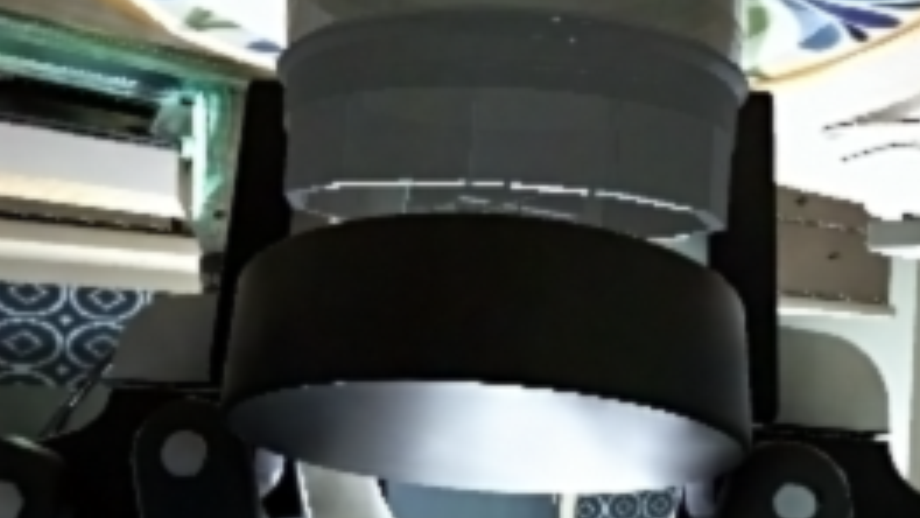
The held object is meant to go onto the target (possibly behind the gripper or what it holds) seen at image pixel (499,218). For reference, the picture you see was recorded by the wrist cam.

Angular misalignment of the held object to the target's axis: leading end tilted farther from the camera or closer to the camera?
farther
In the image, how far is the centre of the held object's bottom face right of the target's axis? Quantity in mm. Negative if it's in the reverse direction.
-0.7
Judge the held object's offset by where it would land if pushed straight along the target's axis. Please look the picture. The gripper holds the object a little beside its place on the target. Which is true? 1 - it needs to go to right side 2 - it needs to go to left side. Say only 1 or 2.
1
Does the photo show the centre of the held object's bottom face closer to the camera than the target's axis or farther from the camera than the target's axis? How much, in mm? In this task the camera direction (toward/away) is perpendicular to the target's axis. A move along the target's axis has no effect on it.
Unclear from this view: probably between 8.0 mm closer and 4.0 mm farther. I'd look again from closer, or from another side.
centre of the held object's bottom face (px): (485, 319)
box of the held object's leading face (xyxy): [239, 206, 743, 387]
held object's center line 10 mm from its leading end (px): (479, 414)
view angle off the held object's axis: 70°
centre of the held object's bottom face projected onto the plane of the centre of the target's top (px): (491, 218)
